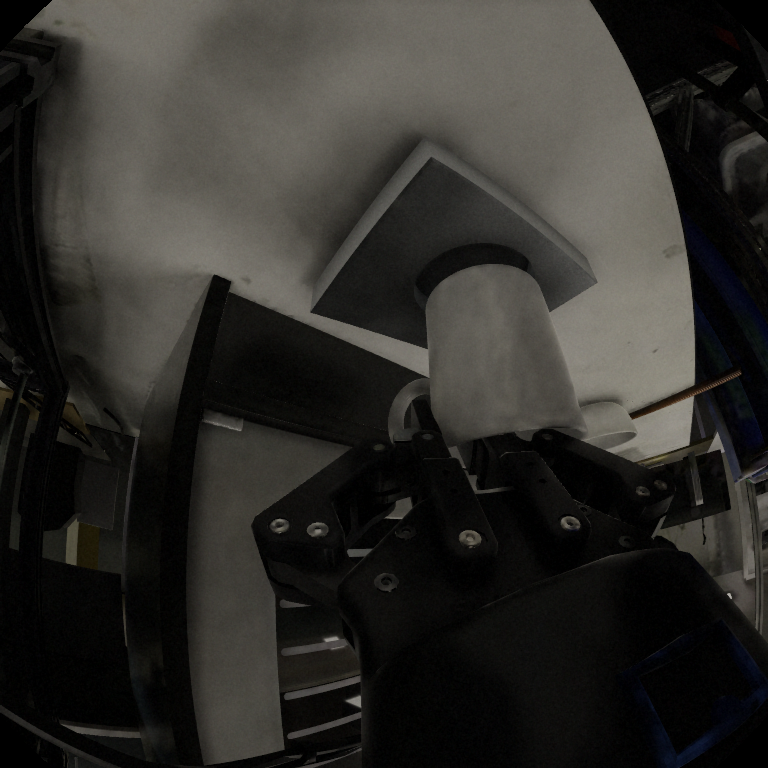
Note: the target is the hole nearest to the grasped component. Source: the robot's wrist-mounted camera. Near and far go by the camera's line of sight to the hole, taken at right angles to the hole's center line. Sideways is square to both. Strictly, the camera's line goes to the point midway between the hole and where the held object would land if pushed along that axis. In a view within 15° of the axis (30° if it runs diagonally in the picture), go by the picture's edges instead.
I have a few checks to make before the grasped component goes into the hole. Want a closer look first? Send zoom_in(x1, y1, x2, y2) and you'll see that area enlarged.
zoom_in(360, 170, 700, 510)
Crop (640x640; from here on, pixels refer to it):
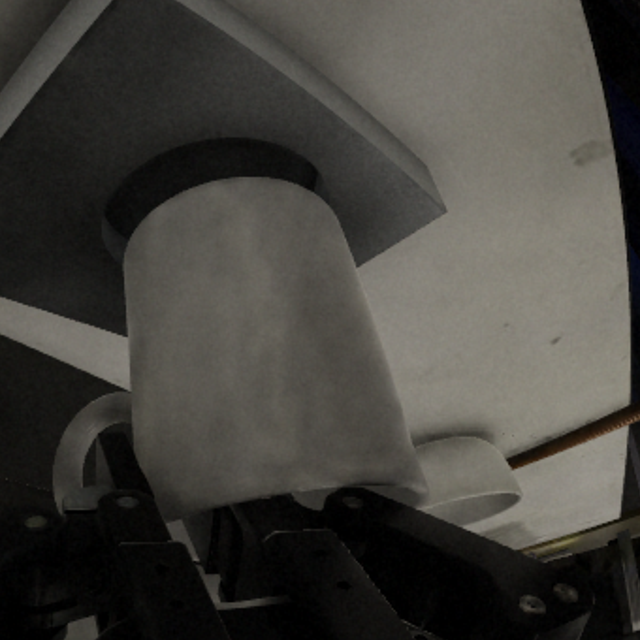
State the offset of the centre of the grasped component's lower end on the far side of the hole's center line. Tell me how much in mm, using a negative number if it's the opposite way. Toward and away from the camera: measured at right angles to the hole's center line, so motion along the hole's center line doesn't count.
+2
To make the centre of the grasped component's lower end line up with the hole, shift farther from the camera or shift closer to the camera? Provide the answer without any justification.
Closer
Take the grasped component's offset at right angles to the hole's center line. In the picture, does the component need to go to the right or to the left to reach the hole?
It needs to go to the left.
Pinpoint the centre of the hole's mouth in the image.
(217, 222)
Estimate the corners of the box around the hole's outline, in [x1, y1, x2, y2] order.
[101, 137, 328, 288]
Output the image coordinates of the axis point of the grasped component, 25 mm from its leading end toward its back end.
(247, 318)
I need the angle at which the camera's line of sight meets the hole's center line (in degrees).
51
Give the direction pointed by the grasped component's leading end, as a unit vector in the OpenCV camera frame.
[-0.03, -0.91, 0.41]
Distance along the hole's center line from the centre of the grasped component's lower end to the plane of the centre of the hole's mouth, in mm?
7 mm
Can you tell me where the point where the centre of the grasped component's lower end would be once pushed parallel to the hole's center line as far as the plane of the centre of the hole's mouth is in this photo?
(226, 226)
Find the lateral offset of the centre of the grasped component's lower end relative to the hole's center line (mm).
4
